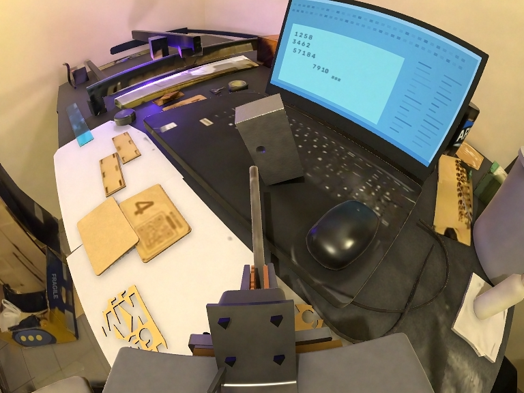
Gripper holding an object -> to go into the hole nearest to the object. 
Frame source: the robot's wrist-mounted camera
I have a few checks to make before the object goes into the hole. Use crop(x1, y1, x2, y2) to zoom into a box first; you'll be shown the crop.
crop(190, 130, 290, 230)
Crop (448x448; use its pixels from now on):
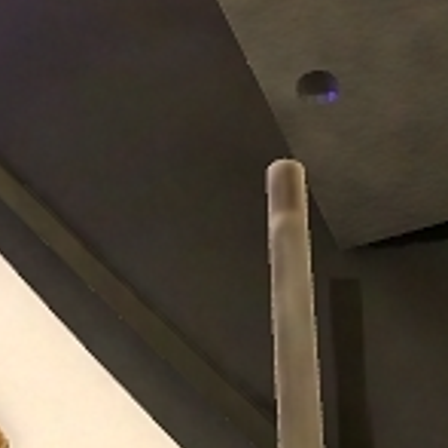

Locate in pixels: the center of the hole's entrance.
[317, 87]

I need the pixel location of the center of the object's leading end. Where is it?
[285, 171]

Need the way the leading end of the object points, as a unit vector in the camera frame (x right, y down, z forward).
[-0.06, -0.83, 0.55]

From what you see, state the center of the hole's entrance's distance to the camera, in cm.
24.8 cm

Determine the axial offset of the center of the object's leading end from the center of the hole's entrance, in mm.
31.0 mm

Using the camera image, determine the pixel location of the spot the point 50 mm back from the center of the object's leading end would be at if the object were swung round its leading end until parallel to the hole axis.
[297, 359]

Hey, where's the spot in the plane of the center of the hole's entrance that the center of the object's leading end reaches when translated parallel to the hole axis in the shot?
[279, 82]

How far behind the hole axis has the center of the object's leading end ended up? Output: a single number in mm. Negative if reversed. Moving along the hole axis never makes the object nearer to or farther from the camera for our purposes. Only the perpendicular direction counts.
-2.7

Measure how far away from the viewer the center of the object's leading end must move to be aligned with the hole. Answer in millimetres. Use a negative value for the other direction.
2.7

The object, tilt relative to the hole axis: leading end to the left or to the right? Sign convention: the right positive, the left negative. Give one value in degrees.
1

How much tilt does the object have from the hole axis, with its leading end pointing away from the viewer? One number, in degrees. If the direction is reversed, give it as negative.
-6

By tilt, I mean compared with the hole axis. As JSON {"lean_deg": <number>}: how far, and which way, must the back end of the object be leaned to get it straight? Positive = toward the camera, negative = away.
{"lean_deg": 6}

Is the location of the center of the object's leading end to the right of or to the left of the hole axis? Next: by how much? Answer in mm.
left, 8.8 mm

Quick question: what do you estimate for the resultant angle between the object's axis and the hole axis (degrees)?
6°
